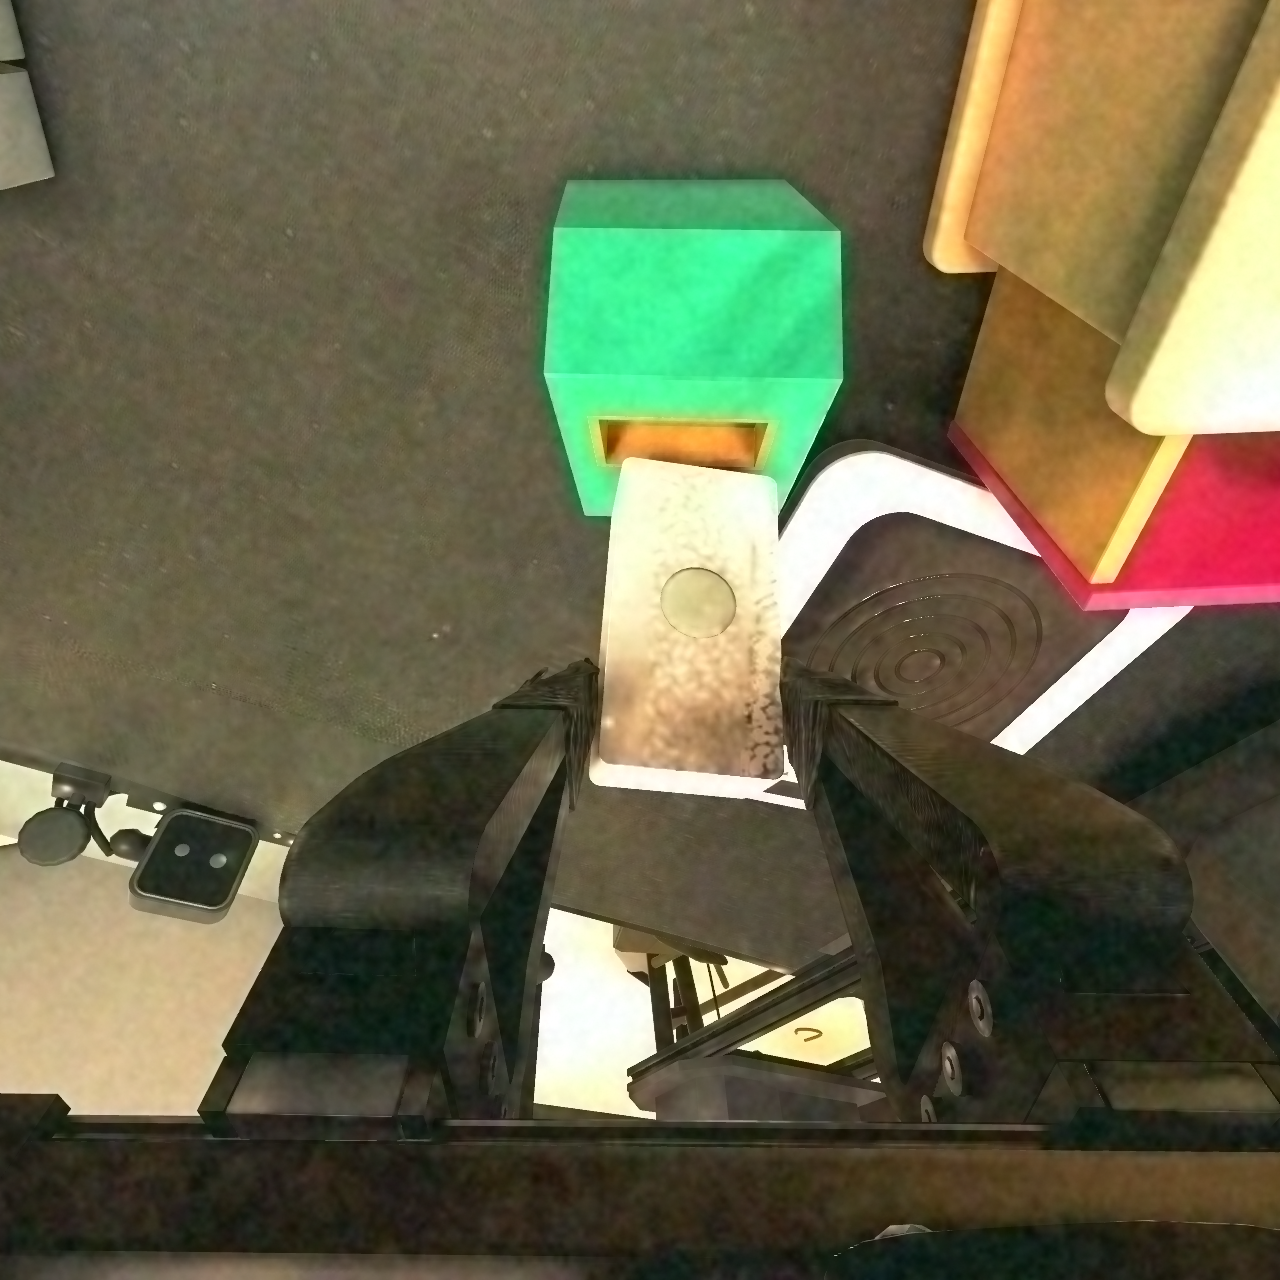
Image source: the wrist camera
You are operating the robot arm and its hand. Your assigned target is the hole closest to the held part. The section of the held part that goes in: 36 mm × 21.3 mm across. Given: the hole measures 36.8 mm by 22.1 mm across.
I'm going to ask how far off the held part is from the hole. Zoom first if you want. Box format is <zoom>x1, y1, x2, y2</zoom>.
<zoom>380, 140, 1000, 760</zoom>
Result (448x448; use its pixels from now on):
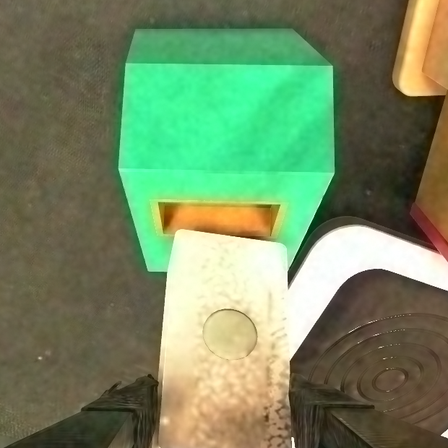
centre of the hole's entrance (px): (217, 220)
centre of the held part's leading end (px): (224, 255)
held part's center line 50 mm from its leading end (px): (219, 395)
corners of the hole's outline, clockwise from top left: (157, 201), (280, 204), (270, 236), (163, 234)
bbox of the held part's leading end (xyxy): [168, 227, 286, 278]
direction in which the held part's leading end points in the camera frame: [0.06, -0.92, 0.39]
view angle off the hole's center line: 63°

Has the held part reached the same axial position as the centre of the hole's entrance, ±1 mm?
no
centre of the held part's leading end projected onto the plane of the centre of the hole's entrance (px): (225, 232)

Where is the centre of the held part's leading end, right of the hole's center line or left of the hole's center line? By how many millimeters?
right, 2.6 mm

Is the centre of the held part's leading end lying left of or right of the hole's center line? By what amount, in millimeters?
right, 2.6 mm

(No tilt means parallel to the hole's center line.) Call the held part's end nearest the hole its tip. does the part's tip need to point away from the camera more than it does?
no

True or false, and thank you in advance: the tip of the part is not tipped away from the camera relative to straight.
False

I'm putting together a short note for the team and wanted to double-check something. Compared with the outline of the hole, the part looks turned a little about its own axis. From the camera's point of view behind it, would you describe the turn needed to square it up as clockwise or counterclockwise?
Counterclockwise

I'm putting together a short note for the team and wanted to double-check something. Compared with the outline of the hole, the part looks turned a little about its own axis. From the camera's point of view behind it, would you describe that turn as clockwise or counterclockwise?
Clockwise

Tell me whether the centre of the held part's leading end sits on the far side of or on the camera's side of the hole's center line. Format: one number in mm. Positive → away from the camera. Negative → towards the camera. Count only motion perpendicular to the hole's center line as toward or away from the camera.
+8.7

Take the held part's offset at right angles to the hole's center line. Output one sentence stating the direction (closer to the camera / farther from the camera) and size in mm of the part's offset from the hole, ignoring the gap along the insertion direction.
The part is 8.7 mm farther from the camera.

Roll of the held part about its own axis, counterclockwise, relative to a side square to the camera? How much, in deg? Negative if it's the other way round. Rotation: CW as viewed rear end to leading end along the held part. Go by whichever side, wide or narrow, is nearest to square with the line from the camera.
-11

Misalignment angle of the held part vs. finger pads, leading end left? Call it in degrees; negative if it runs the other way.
-3

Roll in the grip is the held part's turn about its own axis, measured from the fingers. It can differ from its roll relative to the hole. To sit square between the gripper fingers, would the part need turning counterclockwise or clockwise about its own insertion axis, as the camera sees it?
Counterclockwise

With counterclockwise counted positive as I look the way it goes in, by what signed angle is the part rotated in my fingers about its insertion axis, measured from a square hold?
-9°
